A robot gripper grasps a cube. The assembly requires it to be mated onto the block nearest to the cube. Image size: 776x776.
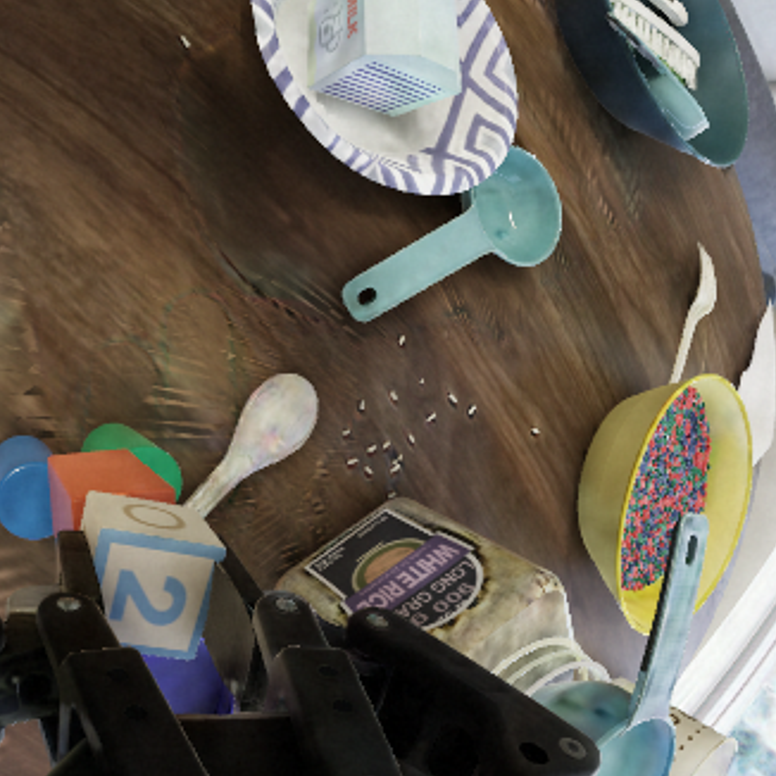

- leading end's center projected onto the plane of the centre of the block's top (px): (126, 544)
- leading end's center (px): (131, 550)
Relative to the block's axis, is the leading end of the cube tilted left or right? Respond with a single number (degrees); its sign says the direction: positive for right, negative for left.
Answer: 4
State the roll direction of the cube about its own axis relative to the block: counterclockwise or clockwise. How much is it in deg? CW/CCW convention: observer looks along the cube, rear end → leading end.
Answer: clockwise, 14 degrees
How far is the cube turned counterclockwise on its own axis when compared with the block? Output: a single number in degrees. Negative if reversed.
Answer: -14
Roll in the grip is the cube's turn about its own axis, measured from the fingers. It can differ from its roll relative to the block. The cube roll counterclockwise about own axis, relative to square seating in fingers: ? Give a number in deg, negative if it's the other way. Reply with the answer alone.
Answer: -8
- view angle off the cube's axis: 23 degrees
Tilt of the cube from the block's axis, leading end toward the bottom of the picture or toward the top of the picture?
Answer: up
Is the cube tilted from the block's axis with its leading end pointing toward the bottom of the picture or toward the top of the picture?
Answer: up
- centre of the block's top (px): (126, 543)
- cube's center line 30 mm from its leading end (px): (150, 598)
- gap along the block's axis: 5 mm
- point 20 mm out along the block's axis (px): (144, 569)
